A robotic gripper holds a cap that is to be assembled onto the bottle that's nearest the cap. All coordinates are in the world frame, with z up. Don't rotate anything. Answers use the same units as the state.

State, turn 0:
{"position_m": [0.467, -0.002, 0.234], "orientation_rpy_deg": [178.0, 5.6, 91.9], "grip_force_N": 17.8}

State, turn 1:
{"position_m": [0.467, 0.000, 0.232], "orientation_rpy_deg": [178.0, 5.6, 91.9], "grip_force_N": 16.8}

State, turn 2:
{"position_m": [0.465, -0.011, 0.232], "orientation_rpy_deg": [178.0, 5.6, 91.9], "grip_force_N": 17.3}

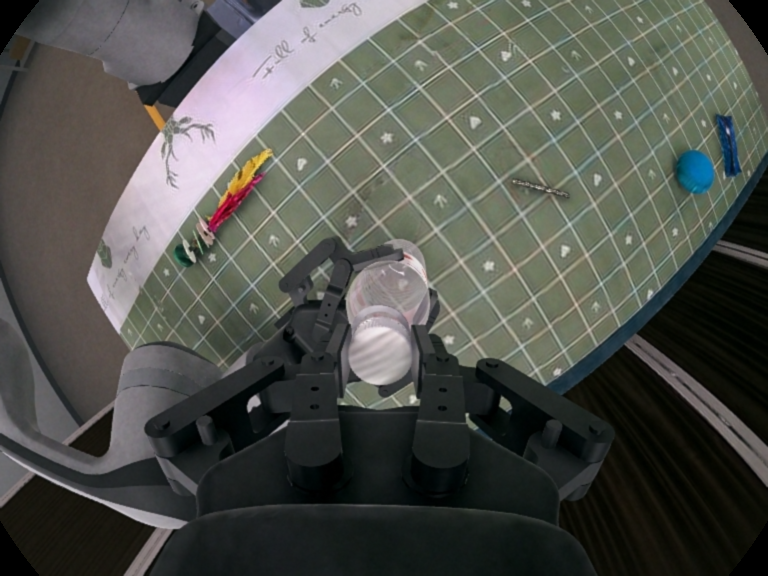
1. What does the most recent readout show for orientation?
[178.0, 5.6, 91.9]

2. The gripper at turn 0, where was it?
[0.467, -0.002, 0.234]

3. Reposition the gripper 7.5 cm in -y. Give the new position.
[0.465, -0.086, 0.232]
